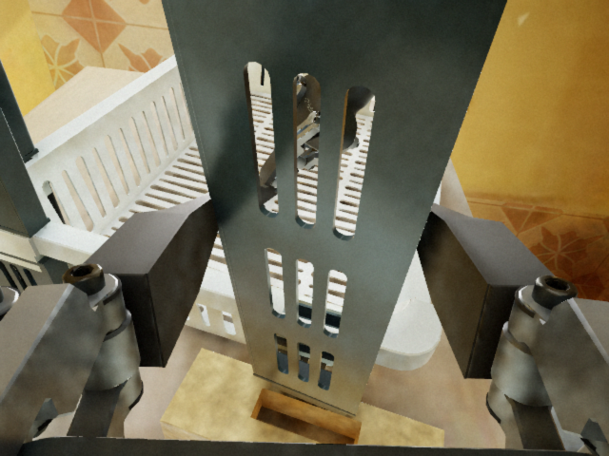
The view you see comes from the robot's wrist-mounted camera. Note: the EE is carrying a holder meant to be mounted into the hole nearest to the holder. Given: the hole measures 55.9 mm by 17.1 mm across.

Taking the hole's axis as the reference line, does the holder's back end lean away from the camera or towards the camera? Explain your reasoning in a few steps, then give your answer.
If it were straight, the holder would be seen about 28° from end-on
It's seen about 17° from end-on
Its back end leans 28 - 17 = 11° towards the camera, so its lower end points away from the camera
So: Towards
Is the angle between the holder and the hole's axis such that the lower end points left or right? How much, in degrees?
Right, 3°
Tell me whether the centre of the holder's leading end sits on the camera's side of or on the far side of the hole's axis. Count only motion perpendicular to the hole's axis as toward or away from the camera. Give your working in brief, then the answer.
Lower end at (307, 392), hole at (306, 419)
Gap along the axis ≈ 2.7 mm
Pushed straight in, it lands at (307, 394)
Its miss has a component of 24.4 px away from the camera
Scale that way ≈ 1.83 px/mm
Offset = 24.4 / 1.83 = 13.3 mm
So: Far side
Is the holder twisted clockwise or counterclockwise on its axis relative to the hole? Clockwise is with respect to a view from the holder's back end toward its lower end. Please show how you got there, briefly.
Across its lower end, its midline runs from (275, 379) to (341, 406)
Matched to the hole, that would run from (274, 381) to (342, 403)
So it's rolled about 4° clockwise
So: Clockwise
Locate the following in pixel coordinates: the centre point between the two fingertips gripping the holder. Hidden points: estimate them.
(315, 196)
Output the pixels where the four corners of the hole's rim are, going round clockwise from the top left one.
(262, 387), (361, 422), (355, 455), (250, 417)
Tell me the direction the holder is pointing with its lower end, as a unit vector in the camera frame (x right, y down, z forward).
[-0.01, 0.63, 0.78]
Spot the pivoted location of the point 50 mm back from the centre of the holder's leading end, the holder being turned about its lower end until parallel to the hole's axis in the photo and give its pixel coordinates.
(318, 340)
